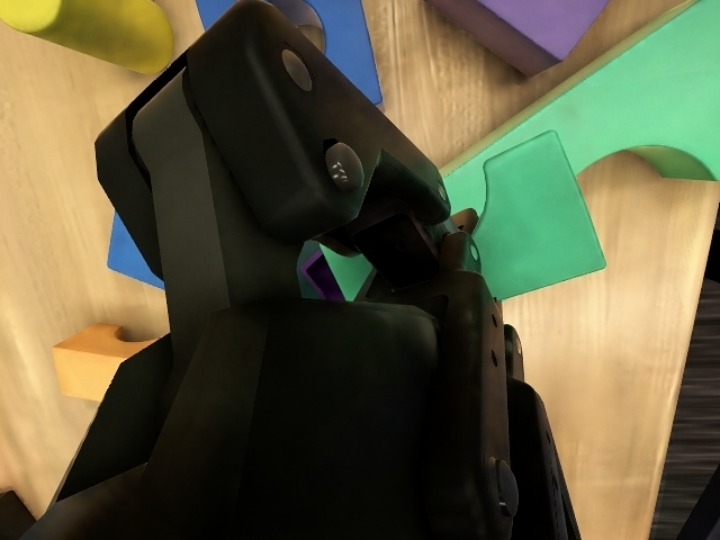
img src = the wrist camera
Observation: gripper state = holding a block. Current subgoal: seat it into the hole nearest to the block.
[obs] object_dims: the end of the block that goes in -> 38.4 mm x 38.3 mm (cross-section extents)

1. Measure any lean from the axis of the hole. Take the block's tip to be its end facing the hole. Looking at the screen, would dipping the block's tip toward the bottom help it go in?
Yes

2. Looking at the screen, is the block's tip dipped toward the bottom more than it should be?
No

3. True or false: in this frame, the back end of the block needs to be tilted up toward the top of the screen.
True

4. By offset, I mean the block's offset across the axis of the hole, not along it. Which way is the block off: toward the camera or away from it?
Toward the camera, 13.6 mm.

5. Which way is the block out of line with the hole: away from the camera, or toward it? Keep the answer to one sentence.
It is out of line toward the camera.

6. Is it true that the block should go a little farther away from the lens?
Yes

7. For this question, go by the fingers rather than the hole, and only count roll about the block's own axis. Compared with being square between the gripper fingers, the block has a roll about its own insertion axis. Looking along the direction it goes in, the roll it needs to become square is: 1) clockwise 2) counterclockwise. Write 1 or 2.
2

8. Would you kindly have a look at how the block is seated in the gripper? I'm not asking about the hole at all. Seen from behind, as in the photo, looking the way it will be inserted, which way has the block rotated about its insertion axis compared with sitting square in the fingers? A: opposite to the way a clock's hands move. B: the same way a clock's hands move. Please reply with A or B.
B

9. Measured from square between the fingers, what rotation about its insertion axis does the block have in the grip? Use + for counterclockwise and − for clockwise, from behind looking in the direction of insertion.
-10°

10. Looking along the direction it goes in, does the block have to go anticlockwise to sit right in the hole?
Yes
